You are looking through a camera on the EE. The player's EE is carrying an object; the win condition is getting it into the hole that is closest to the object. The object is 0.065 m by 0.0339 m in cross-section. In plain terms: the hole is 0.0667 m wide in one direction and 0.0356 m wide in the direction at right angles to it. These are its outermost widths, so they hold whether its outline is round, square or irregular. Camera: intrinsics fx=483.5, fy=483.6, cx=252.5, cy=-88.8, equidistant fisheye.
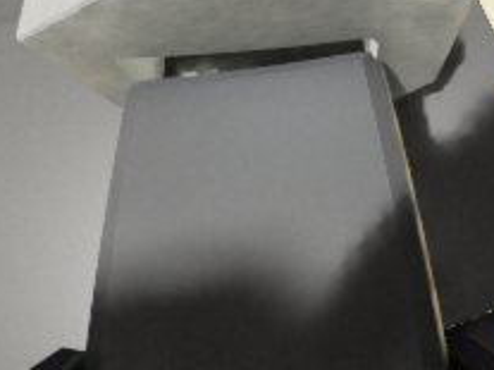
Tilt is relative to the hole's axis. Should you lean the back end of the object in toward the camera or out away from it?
away
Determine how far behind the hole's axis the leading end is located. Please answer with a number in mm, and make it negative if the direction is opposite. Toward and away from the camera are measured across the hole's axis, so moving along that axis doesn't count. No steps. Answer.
1.8
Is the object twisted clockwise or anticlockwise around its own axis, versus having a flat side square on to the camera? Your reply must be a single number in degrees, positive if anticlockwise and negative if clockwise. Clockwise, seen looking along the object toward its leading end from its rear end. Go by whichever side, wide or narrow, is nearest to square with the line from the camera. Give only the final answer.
9
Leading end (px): [259, 99]
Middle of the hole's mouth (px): [252, 74]
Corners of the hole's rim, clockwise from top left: [110, 59], [378, 36], [373, 80], [159, 97]
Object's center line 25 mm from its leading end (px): [261, 182]
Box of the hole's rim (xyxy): [110, 36, 378, 97]
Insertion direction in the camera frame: [-0.02, -0.79, 0.61]
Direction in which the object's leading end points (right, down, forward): [-0.02, -0.54, 0.84]
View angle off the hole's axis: 72°
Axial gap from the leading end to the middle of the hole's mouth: 6.7 mm
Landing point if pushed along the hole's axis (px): [258, 76]
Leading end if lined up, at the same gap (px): [252, 97]
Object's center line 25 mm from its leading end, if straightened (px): [261, 190]
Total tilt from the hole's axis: 20°
